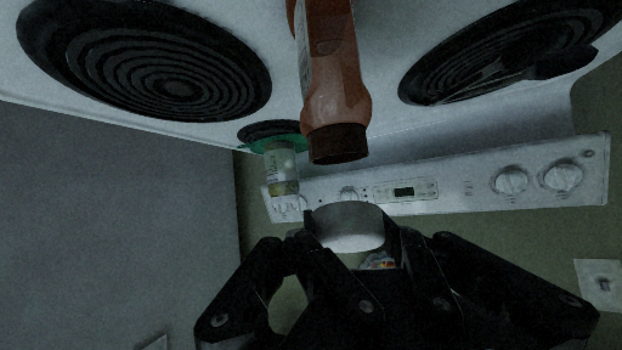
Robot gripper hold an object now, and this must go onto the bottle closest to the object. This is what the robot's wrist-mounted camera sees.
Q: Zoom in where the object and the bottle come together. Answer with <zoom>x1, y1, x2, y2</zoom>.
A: <zoom>260, 120, 430, 290</zoom>
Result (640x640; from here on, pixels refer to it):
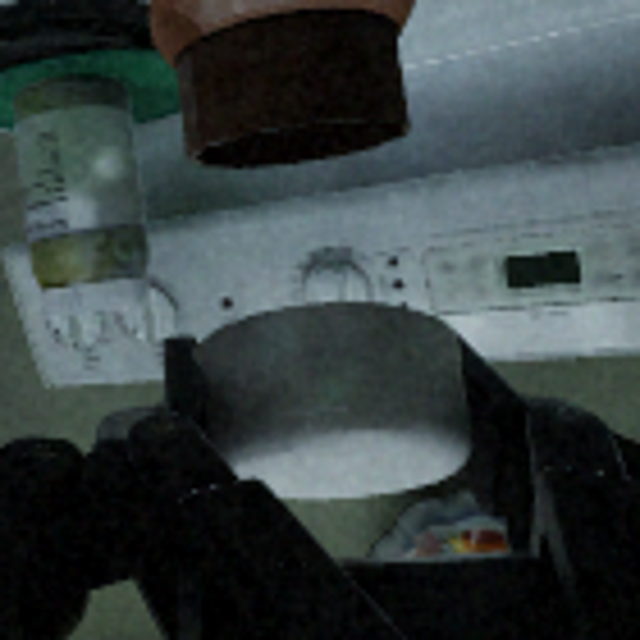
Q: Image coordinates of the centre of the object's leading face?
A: (321, 355)
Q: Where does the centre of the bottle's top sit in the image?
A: (298, 147)
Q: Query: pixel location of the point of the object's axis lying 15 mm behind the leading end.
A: (329, 428)
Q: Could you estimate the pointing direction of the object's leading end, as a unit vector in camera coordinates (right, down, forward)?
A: [-0.02, -0.84, 0.53]
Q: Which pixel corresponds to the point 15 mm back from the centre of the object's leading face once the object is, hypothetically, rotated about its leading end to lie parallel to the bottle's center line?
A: (330, 429)
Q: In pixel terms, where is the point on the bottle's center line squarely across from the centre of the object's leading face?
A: (323, 355)
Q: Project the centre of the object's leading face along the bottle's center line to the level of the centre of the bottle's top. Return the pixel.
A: (295, 147)
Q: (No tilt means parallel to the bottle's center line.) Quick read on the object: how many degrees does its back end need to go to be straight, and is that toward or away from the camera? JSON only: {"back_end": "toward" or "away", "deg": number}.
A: {"back_end": "away", "deg": 26.3}
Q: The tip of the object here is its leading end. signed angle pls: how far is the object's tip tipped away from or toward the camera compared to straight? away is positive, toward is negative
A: +26.3°
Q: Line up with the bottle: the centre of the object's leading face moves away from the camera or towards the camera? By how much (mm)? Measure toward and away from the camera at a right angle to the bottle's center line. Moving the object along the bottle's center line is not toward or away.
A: Can't tell exactly from this view: somewhere between 5 mm towards and 18 mm away. A closer look or another angle would help.
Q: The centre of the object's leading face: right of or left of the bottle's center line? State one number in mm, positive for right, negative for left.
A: -1
